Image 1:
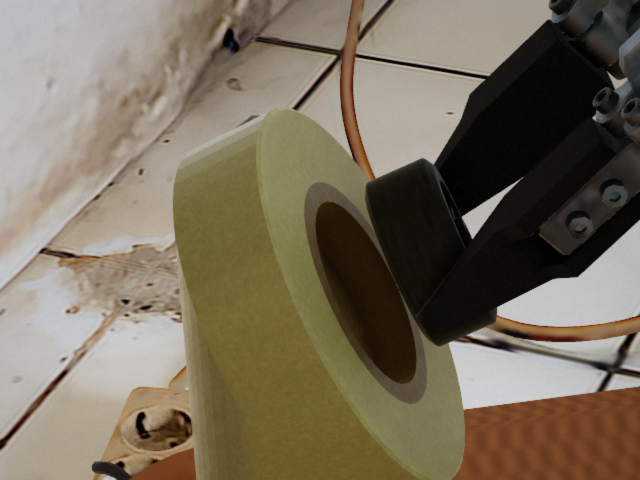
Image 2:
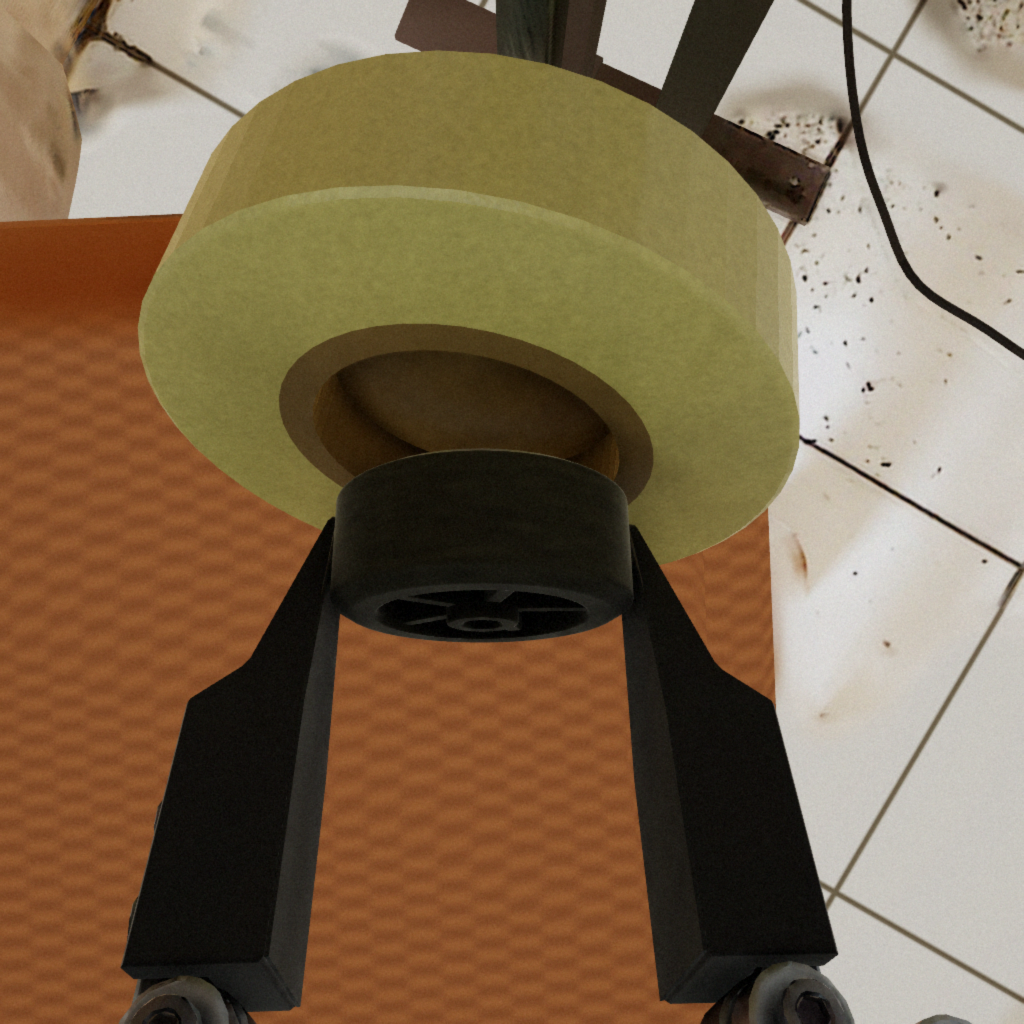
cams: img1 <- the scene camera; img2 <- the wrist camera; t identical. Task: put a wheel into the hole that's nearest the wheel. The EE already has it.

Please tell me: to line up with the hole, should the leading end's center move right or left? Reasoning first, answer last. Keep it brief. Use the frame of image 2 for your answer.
Leading end at (482, 494), hole at (465, 450)
Gap along the axis ≈ 7.1 mm
Pushed straight in, it lands at (490, 452)
Its miss has a component of 25.3 px right
Scale that way ≈ 6.76 px/mm
Offset = 25.3 / 6.76 = 3.7 mm
So: Left

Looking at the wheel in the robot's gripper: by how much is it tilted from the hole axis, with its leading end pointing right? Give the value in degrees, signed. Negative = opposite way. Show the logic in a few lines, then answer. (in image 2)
Leading end at (482, 494)
10 mm back along its center line: (482, 561)
If it were straight, that would be at (471, 556)
The difference has a component of 12.2 px right
At about 7.21 px/mm, that's 12.2 / 7.21 = 1.7 mm
Its tail end leans asin(1.7 / 10) = 10° that way, so its leading end points left
So: -10

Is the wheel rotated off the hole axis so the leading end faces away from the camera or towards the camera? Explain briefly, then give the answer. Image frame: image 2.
If it were straight, the wheel would be seen about 62° from end-on
It's seen about 69° from end-on
Its tail end leans 69 - 62 = 7° away from the camera, so its leading end points towards the camera
So: Towards

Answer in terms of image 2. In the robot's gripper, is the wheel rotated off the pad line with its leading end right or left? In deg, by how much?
0°

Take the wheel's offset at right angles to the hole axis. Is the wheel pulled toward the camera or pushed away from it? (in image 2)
pulled

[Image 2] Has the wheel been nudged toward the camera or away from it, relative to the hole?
Toward it
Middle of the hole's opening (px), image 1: (367, 292)
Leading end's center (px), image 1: (393, 269)
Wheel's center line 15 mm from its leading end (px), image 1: (453, 242)
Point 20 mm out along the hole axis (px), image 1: (443, 256)
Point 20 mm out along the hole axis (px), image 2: (440, 573)
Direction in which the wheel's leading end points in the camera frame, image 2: [-0.01, -0.94, 0.35]
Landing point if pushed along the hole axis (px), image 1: (366, 281)
